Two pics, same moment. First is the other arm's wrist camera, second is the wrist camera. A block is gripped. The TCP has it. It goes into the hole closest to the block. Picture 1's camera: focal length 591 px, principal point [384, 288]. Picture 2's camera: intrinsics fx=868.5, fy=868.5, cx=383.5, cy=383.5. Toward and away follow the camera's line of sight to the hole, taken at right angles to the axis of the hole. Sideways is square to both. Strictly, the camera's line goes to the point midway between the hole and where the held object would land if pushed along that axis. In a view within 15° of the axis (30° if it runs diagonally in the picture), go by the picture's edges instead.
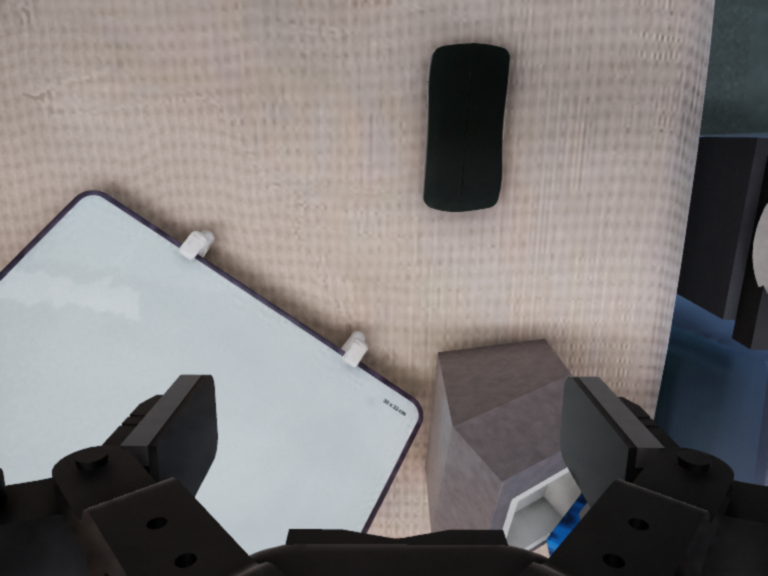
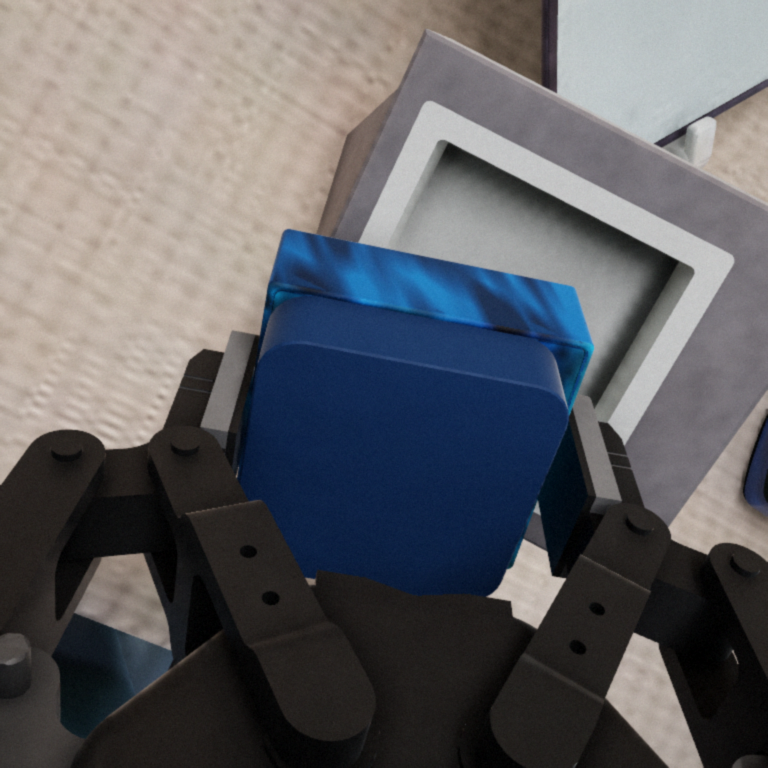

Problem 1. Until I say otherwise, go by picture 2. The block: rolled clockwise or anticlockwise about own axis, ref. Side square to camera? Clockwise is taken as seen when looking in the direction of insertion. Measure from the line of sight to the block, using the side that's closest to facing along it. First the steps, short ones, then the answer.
Across its leading end, its midline runs from [262, 350] to [542, 404]
Square to the camera, that would run from [262, 377] to [548, 379]
So it's rolled about 13° clockwise
Final answer: Clockwise

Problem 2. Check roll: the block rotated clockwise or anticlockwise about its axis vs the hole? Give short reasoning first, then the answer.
Across its leading end, its midline runs from [262, 350] to [542, 404]
Matched to the hole, that would run from [270, 326] to [530, 426]
So it's rolled about 12° anticlockwise
Final answer: Anticlockwise

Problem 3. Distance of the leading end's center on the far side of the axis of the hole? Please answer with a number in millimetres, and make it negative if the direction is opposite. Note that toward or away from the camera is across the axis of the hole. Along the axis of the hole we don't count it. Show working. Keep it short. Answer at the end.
Picture 2: leading end at [404, 378], hole at [504, 328]
Picture 1: leading end at [579, 534], hole at [546, 510]
Let g be the gap along the axis, d the offset away from picture 2's camera, and s the offset to the right in picture 2
s ≈ -16.7 mm
In picture 2 it looks 17.7 mm out along the axis: 0.26 g + 0.95 d + 0.14 s = 17.7
In picture 1 it looks 23.8 mm out along the axis: 0.95 g + 0.16 d - 0.27 s = 23.8
Solving: g = 17.6 mm, d = 16.3 mm
Final answer: 16.3

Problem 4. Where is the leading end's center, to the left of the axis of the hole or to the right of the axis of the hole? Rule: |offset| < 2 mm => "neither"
Left

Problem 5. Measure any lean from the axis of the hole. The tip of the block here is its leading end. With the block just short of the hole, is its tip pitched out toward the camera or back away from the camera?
Out toward the camera

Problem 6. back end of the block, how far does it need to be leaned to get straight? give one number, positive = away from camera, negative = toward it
-12°

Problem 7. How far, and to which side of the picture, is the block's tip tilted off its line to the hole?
15° to the left
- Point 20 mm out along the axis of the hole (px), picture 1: [569, 535]
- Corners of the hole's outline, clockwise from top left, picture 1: [518, 498], [596, 455], [569, 520], [497, 564]
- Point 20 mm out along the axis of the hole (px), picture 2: [497, 350]
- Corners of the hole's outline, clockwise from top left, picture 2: [440, 135], [706, 275], [560, 499], [324, 373]
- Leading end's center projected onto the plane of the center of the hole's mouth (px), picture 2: [417, 357]
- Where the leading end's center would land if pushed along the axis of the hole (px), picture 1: [559, 513]

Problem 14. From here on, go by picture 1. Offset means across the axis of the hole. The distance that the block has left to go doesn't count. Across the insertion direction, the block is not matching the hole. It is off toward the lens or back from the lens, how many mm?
Back from the lens, 22.7 mm.

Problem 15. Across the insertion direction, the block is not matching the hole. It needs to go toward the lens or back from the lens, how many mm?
Toward the lens, 22.7 mm.
